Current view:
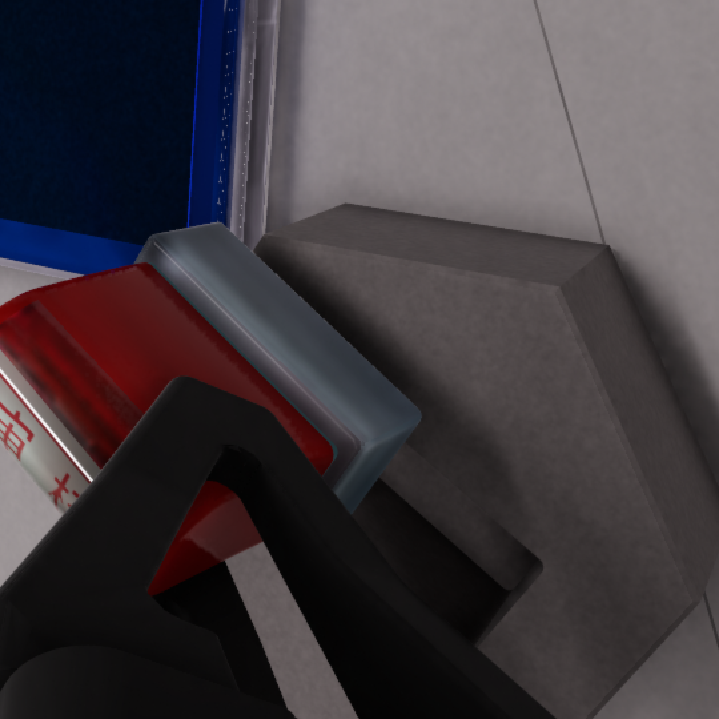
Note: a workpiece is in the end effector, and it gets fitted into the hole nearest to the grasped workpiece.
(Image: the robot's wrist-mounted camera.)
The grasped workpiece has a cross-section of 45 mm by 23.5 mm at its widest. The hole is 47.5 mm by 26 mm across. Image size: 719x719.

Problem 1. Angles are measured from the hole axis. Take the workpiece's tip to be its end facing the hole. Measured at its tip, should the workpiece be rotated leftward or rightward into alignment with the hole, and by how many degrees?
Leftward, 7°
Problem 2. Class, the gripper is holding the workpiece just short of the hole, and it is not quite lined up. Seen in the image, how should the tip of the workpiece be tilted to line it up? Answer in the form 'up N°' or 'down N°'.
up 2°
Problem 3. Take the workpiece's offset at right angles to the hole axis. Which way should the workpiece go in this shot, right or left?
It should go right.
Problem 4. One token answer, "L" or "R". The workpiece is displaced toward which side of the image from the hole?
L
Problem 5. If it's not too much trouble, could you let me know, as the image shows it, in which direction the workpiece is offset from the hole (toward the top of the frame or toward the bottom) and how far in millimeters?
Toward the top of the frame, 26.1 mm
